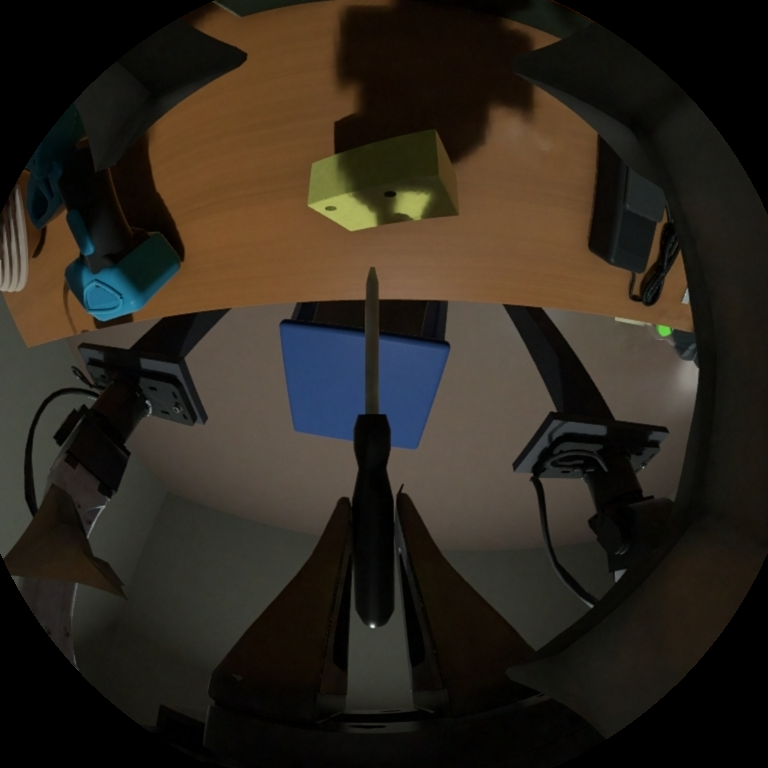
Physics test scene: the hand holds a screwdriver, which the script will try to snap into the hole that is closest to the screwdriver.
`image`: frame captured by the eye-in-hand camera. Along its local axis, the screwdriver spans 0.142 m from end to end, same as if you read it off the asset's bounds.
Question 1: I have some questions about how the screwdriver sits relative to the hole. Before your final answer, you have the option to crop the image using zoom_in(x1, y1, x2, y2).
zoom_in(300, 140, 520, 360)
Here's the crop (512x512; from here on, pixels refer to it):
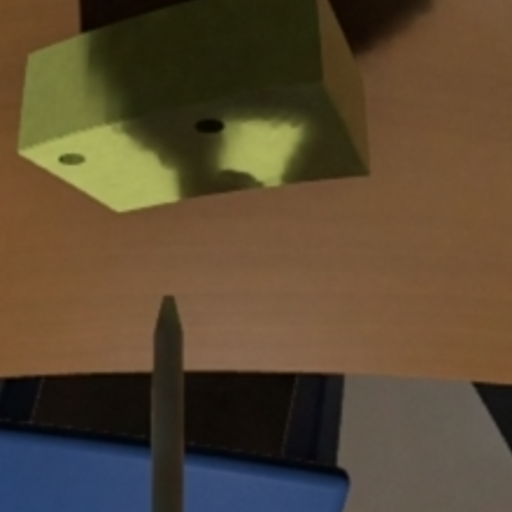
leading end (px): (168, 297)
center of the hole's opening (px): (209, 126)
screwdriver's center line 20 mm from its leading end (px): (167, 407)
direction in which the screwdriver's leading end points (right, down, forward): [-0.01, -0.99, 0.11]
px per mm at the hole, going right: 5.6
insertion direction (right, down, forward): [0.01, -0.99, -0.13]
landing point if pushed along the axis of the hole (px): (172, 126)
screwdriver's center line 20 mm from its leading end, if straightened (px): (166, 414)
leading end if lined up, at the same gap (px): (208, 297)
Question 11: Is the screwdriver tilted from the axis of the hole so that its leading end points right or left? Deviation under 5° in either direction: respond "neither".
neither
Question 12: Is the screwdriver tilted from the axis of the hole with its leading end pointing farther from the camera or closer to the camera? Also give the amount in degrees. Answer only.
14° farther
